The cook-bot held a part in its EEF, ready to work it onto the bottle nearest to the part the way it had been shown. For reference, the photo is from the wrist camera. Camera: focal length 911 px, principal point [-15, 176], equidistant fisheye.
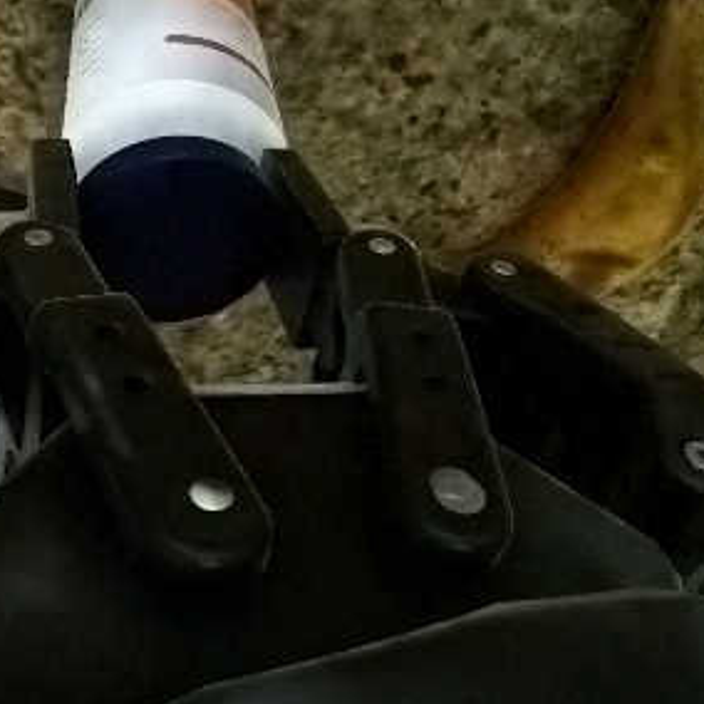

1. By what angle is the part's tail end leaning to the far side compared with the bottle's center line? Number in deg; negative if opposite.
-1

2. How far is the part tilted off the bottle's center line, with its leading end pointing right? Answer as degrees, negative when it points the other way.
-5

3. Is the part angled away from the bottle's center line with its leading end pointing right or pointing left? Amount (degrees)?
left, 5°

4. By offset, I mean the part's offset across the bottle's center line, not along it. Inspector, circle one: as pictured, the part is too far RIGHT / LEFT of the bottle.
Left

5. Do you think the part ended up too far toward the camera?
Yes

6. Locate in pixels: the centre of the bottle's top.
[179, 263]

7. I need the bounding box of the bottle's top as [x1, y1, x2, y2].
[93, 195, 265, 322]

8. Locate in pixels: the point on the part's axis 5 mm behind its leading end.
[174, 242]

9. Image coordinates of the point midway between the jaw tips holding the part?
[161, 188]

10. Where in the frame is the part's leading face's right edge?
[275, 211]

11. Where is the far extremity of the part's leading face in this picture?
[174, 300]

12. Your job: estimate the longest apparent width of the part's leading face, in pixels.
214 px

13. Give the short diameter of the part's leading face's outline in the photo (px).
164 px

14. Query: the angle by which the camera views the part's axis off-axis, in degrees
40°

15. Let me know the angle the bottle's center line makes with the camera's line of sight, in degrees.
43°

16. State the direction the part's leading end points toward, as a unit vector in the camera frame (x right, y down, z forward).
[0.03, -0.59, 0.80]

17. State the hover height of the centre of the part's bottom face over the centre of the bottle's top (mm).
3.6 mm

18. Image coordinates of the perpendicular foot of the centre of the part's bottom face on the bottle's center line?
[180, 276]

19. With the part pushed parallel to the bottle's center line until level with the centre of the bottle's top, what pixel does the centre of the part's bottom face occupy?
[170, 211]

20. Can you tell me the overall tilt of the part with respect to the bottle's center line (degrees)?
6°
